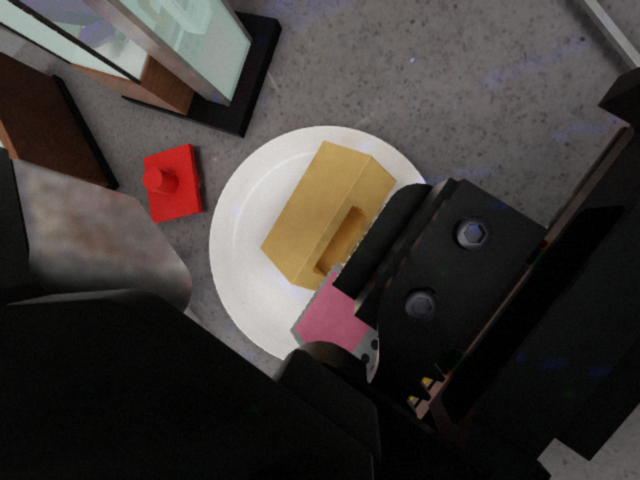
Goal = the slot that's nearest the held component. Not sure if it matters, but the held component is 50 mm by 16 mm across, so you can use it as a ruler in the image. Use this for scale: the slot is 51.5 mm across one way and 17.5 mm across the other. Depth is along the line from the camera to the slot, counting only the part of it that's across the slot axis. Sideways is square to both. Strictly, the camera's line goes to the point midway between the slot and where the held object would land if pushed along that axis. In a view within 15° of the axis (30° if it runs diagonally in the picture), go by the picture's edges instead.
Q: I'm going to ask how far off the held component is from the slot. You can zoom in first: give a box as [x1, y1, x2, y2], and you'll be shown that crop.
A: [180, 140, 440, 400]
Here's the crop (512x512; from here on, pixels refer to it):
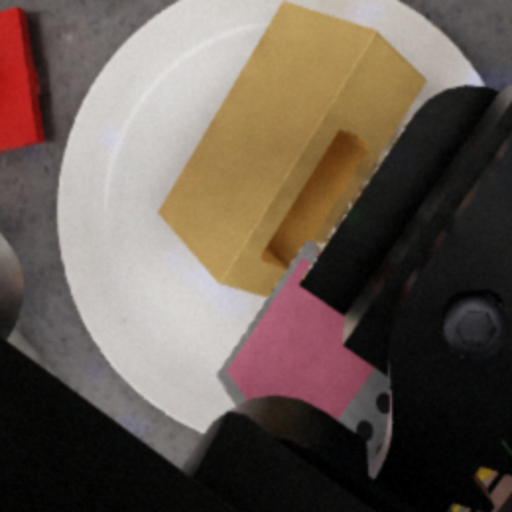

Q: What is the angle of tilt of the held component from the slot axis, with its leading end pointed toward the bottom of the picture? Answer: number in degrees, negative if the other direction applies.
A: -1

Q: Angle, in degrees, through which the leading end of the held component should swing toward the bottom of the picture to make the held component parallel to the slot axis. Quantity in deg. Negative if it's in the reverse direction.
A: 1

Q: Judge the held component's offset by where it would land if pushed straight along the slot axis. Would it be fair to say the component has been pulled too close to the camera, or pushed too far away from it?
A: pulled

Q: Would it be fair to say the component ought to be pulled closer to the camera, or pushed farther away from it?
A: pushed
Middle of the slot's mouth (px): (315, 202)
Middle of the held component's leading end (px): (275, 311)
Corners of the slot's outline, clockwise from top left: (341, 125), (371, 146), (292, 271), (258, 259)
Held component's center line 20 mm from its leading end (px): (314, 355)
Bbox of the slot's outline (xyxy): [258, 125, 371, 271]
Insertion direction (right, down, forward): [-0.54, -0.43, 0.72]

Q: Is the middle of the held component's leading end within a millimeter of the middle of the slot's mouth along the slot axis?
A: No
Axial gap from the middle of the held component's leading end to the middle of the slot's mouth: 21.9 mm
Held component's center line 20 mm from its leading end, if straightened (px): (314, 354)
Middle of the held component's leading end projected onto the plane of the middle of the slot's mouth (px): (239, 273)
